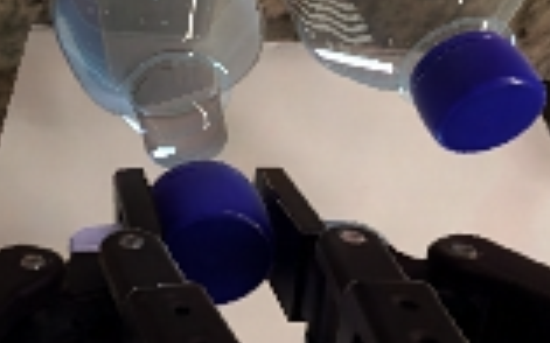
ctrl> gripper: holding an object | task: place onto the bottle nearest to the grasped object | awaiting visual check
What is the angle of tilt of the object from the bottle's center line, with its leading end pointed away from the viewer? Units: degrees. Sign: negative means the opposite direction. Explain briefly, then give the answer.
Leading end at (198, 206)
20 mm back along its center line: (212, 258)
If it were straight, that would be at (213, 274)
The difference has a component of 12.7 px toward the viewer
At about 2.41 px/mm, that's 12.7 / 2.41 = 5.3 mm
Its rear end leans asin(5.3 / 20) = 15° that way, so its leading end points away from the viewer
Answer: 15
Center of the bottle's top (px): (186, 142)
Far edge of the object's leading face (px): (208, 249)
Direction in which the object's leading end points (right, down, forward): [-0.04, -0.55, 0.83]
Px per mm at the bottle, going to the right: 3.7
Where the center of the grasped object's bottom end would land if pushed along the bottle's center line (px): (182, 136)
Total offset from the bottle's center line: 2.8 mm
